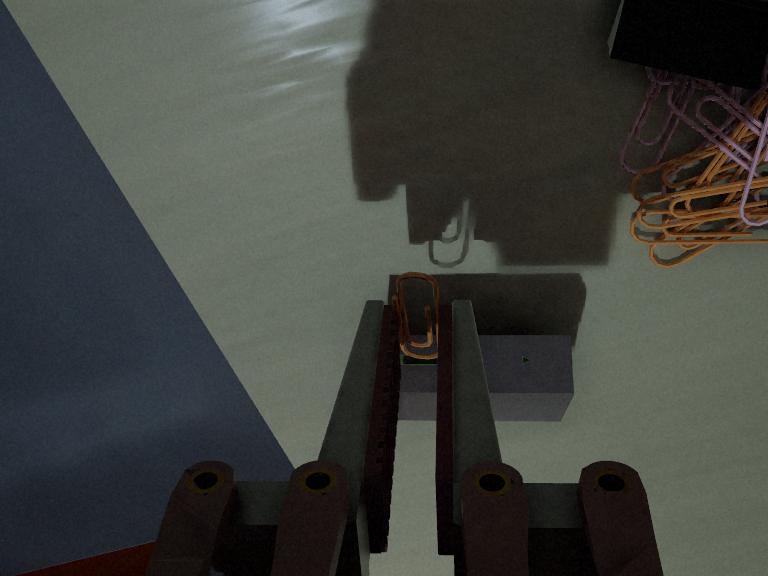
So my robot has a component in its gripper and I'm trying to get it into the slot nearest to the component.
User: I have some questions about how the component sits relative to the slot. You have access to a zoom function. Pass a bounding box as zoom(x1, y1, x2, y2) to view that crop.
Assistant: zoom(380, 290, 480, 390)
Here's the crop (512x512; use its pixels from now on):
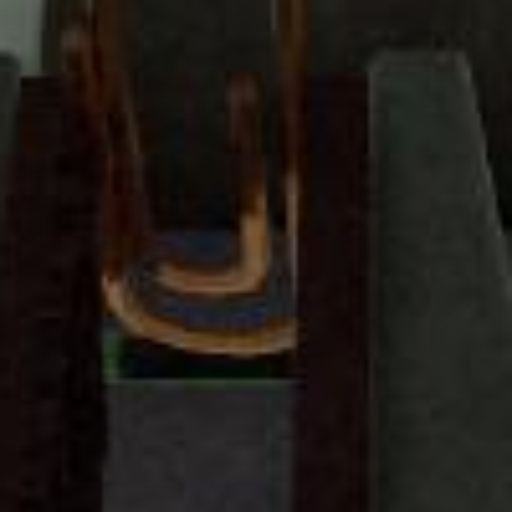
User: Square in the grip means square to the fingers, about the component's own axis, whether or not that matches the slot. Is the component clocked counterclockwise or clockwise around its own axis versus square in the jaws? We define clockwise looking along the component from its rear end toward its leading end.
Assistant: Clockwise
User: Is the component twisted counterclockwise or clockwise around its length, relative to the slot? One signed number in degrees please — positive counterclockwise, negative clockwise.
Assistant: -6
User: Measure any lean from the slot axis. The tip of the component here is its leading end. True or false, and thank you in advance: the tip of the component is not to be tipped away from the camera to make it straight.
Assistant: False
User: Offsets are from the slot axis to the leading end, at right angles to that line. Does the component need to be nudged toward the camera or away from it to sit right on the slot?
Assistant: Away from it
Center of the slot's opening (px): (229, 357)
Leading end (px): (217, 344)
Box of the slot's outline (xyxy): [112, 335, 345, 380]
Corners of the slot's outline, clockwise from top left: (113, 335), (345, 335), (345, 380), (112, 379)
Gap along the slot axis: 5.2 mm
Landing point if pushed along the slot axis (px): (221, 374)
